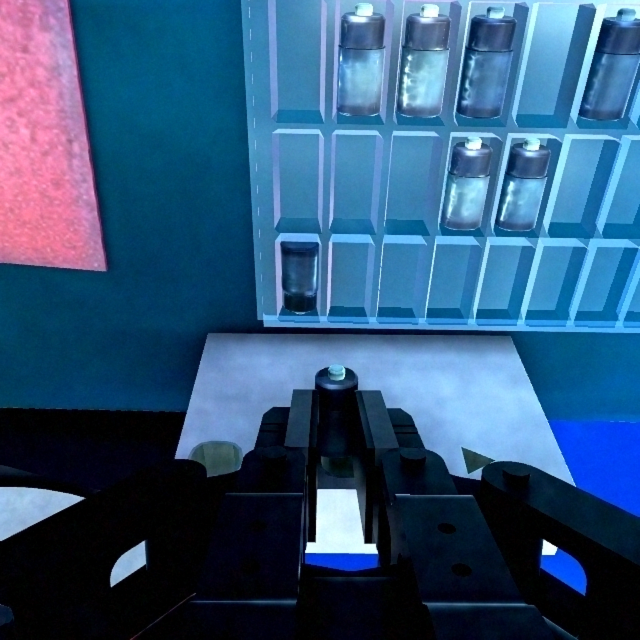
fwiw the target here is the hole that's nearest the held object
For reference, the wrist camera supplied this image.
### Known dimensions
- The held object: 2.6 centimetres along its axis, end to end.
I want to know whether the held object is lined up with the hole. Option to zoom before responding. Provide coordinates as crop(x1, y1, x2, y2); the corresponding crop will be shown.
crop(260, 350, 440, 530)
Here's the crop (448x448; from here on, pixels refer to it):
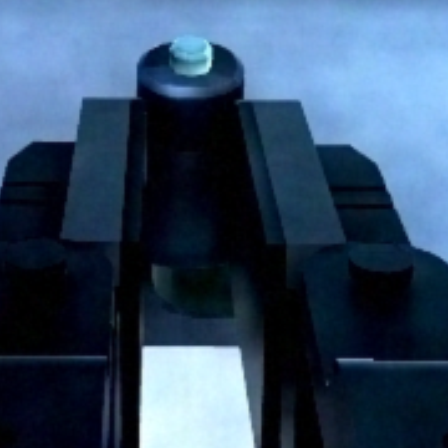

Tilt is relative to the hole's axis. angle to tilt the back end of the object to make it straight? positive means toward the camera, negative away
+6°

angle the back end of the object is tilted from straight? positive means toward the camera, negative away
-6°

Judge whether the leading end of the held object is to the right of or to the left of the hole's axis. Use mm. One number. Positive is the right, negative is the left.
-3

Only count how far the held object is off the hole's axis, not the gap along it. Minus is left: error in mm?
-3 mm

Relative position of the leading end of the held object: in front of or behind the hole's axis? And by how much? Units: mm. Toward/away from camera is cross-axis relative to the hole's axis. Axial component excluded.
Behind, 2 mm

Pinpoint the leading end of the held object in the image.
[186, 241]

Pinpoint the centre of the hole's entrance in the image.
[211, 271]

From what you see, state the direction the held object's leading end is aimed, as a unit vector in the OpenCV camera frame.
[-0.01, 0.87, 0.49]

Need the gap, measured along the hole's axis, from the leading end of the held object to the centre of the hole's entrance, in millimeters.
3 mm

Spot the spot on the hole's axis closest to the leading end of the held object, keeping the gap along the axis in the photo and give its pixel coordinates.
[212, 252]

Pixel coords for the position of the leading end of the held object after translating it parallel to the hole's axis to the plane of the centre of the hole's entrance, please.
[185, 259]

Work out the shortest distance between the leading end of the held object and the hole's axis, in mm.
3 mm
